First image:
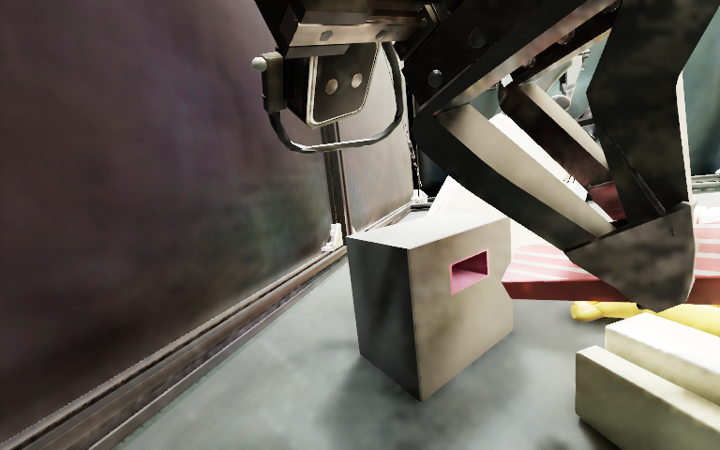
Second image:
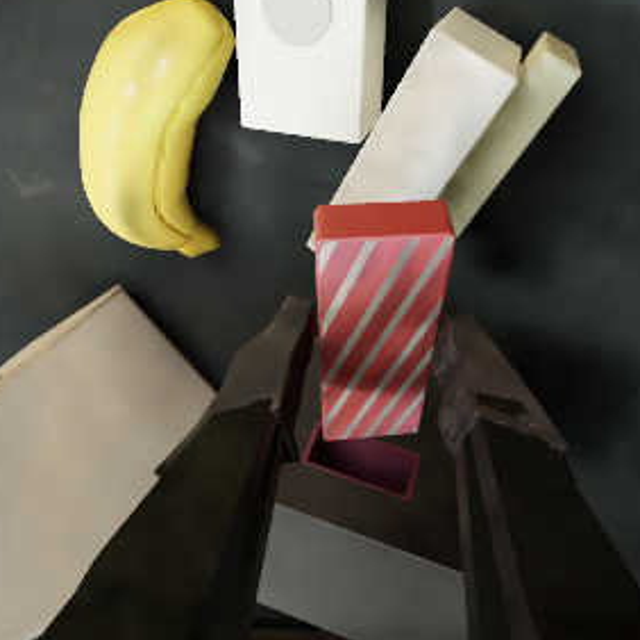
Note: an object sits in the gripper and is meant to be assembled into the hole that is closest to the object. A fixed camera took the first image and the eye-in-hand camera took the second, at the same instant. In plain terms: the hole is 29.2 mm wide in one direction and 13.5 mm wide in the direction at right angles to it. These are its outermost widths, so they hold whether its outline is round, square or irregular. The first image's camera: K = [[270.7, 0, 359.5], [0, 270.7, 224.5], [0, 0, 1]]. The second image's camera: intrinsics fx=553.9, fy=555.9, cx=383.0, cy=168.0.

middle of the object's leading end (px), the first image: [513, 271]
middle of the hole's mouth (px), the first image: [470, 270]
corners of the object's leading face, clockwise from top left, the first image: [517, 245], [526, 262], [509, 299], [499, 281]
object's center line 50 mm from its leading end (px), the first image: [696, 261]
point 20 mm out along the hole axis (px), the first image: [512, 280]
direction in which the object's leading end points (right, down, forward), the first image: [-0.55, 0.19, 0.81]
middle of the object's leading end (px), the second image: [369, 420]
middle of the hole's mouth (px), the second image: [361, 457]
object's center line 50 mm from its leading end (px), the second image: [378, 304]
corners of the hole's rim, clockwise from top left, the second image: [322, 422], [414, 454], [405, 496], [305, 461]
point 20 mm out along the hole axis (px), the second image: [371, 409]
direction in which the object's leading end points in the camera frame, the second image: [-0.05, 0.77, 0.64]
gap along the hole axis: 20.9 mm
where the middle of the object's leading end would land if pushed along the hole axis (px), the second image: [358, 471]
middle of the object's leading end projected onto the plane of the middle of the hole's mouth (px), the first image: [469, 262]

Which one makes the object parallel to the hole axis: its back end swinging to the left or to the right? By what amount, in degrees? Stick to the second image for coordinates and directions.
right, 4°

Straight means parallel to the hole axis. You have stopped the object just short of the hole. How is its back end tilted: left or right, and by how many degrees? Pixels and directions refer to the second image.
Left, 4°

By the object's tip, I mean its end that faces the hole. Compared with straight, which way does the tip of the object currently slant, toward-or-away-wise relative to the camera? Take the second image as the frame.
Away from the camera

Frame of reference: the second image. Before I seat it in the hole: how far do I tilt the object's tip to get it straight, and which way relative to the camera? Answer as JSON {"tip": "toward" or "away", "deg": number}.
{"tip": "toward", "deg": 14}

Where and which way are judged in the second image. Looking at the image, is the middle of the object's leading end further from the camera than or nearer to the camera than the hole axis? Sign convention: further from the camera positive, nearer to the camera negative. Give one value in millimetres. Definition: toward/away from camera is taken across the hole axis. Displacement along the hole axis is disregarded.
-4.3

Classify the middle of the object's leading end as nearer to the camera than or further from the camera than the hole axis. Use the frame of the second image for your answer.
nearer

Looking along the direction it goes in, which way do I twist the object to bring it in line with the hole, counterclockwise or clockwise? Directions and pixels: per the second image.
Twist it 23° clockwise.

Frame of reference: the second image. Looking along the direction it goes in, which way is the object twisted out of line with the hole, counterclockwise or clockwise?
It's twisted 23° counterclockwise out of line.

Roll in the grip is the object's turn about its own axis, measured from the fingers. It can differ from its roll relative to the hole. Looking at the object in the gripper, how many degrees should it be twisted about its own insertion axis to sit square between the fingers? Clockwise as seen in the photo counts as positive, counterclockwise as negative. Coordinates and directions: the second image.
8°

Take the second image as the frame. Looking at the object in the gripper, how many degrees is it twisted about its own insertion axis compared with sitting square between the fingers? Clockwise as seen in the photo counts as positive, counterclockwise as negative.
-8°
